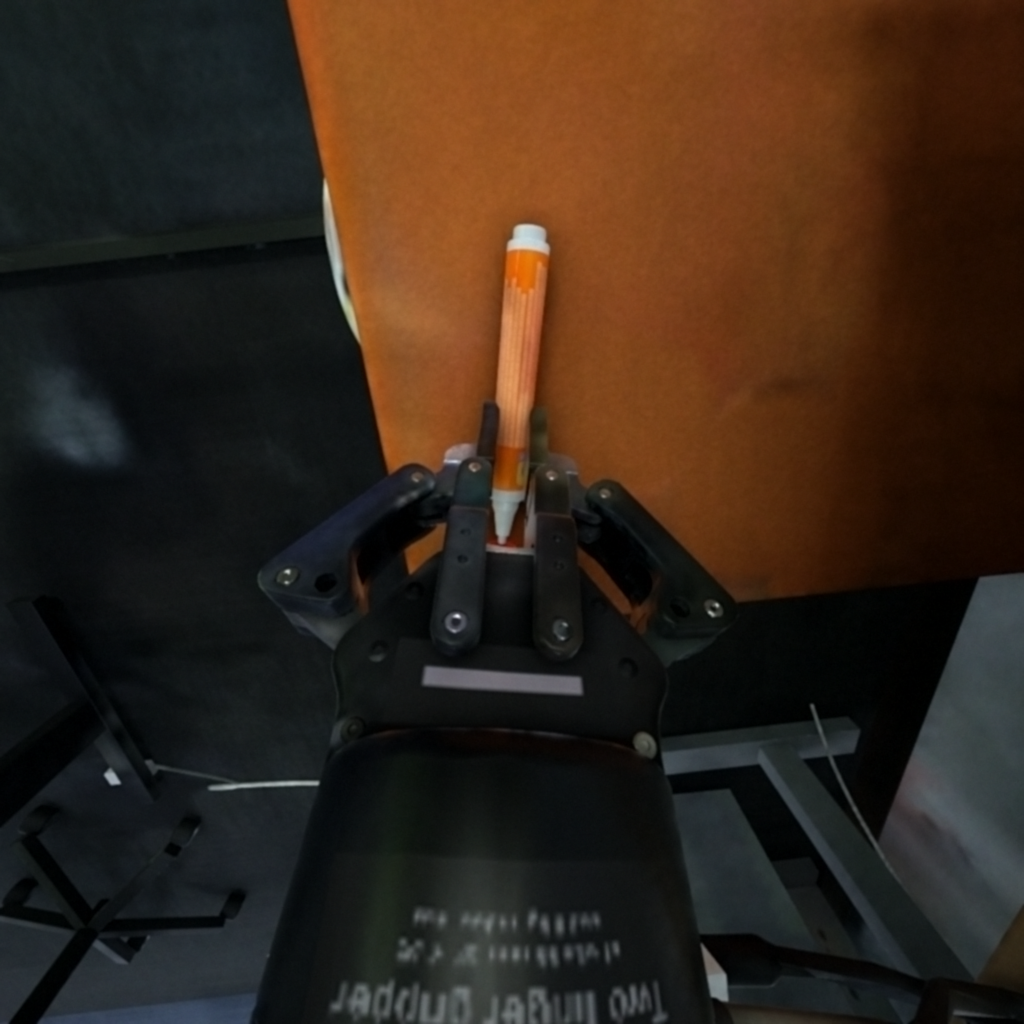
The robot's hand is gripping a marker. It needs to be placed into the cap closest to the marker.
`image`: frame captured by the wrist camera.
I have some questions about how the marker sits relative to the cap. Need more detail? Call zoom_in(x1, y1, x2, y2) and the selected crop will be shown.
zoom_in(460, 480, 560, 580)
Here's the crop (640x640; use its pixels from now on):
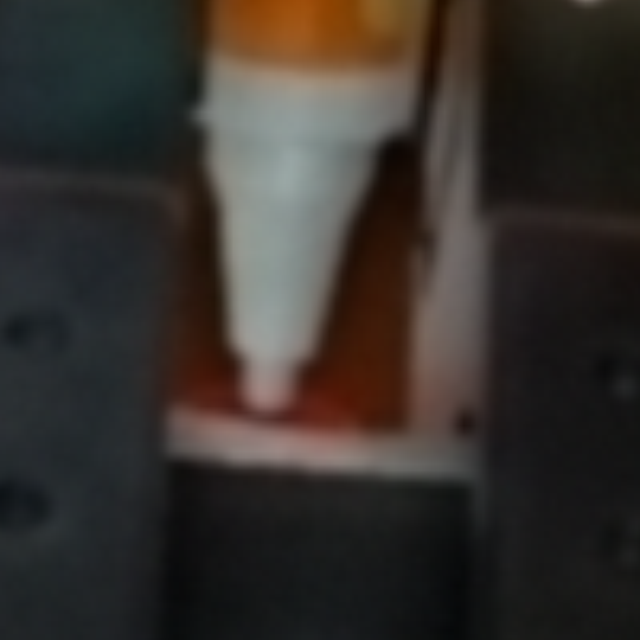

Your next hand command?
It's lined up and straight, so slide it straight in.

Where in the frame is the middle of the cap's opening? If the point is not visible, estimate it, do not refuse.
[266, 427]

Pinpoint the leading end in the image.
[267, 406]

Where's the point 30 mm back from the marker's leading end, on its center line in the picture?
[301, 27]

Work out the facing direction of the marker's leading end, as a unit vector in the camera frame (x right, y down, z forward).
[-0.09, 0.93, 0.35]

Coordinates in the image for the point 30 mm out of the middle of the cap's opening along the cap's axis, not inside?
[302, 54]

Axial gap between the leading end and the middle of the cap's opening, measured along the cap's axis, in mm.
3 mm

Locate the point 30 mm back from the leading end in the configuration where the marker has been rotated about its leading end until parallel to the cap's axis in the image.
[305, 27]

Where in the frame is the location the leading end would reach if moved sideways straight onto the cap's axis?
[269, 397]

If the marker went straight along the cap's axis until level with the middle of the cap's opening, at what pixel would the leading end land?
[264, 436]

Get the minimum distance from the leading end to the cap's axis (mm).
2 mm
